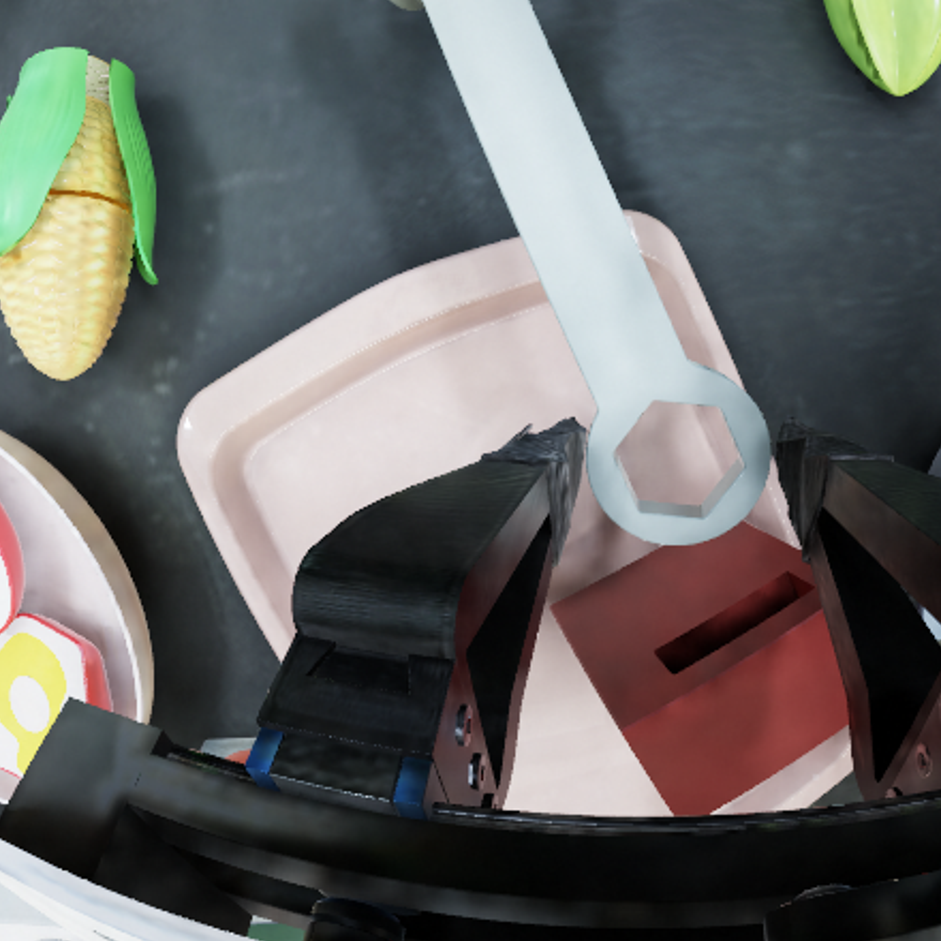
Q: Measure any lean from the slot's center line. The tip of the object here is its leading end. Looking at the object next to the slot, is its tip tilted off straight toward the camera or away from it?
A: Its tip is tilted off toward the camera.

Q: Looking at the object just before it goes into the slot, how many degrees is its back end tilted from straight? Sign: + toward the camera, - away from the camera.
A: -3°

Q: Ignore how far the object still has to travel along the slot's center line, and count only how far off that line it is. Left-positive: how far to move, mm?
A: 3.8 mm

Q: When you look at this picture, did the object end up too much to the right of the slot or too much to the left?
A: right

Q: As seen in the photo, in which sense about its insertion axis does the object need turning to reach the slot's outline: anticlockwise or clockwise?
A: anticlockwise

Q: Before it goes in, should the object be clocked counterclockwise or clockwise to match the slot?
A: counterclockwise
